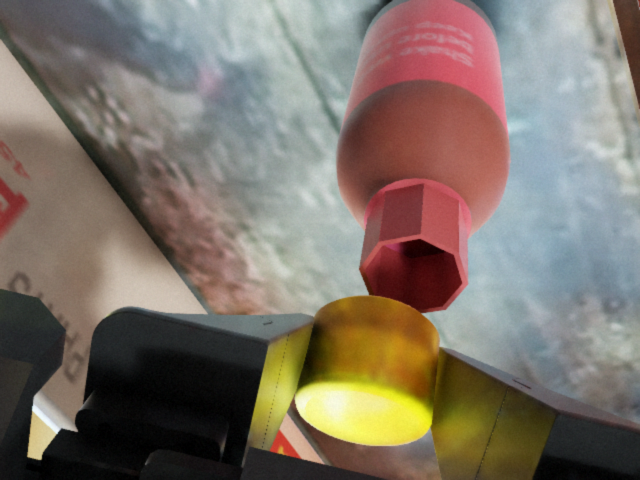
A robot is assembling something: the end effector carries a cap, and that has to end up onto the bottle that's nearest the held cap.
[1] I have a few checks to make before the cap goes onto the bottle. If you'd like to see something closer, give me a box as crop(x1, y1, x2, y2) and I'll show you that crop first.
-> crop(250, 170, 560, 480)
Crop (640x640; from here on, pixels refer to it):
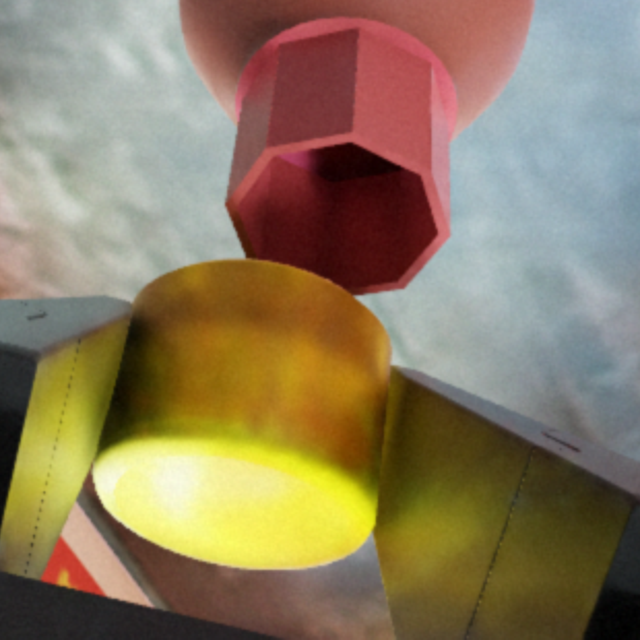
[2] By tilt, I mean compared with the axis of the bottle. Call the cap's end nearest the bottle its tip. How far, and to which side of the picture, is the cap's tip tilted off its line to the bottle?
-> 2.5° to the right
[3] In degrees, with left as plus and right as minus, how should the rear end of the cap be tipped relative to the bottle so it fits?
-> -2.5°
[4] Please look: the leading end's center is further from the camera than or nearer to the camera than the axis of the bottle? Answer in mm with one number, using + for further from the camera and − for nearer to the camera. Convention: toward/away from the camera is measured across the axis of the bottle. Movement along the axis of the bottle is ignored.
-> 12
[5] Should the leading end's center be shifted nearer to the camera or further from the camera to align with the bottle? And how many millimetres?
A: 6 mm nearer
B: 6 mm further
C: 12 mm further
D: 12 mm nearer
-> D
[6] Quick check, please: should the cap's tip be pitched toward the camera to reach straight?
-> No
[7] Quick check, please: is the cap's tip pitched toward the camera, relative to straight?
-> Yes
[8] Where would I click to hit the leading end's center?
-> [260, 326]
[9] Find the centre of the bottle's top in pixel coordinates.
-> [337, 220]
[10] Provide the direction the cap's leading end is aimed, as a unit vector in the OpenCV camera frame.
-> [0.19, -0.76, 0.62]
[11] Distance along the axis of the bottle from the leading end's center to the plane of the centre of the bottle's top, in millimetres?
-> 8 mm
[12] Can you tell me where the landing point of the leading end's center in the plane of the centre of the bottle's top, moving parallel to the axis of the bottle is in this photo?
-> [266, 284]
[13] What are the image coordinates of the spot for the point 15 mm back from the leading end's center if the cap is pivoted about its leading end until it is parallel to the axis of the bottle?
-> [250, 414]
